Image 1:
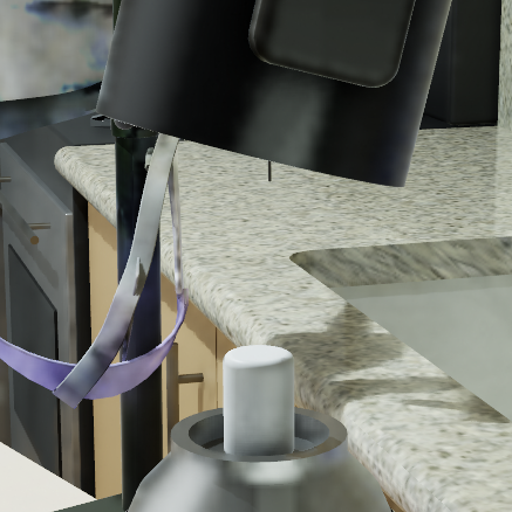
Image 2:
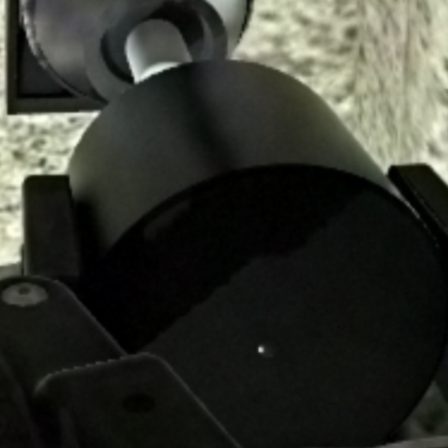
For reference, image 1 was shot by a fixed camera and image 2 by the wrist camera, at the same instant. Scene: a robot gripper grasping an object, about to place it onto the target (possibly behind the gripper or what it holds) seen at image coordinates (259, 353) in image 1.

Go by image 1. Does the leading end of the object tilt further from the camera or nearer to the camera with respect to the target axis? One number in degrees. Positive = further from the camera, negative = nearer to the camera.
-7
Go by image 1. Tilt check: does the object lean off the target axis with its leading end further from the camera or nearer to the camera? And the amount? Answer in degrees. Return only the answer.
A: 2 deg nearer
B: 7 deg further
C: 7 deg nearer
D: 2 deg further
C
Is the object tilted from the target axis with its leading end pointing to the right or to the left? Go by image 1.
left
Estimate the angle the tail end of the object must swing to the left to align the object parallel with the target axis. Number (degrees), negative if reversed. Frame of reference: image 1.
14
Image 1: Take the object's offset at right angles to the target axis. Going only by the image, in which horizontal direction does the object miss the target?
Leftward
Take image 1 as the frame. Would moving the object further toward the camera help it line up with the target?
No
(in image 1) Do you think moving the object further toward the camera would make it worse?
Yes
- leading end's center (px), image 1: (250, 149)
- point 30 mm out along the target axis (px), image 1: (259, 176)
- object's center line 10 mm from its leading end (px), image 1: (265, 89)
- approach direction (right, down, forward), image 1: [0.00, 0.97, 0.24]
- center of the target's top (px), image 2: (170, 88)
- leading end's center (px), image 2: (212, 204)
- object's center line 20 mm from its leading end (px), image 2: (233, 256)
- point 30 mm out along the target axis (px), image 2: (203, 181)
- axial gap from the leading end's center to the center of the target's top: 35 mm
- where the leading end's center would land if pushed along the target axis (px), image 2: (172, 94)
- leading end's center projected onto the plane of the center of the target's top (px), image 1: (250, 354)
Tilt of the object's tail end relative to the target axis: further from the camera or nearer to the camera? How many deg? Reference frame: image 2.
16 deg nearer
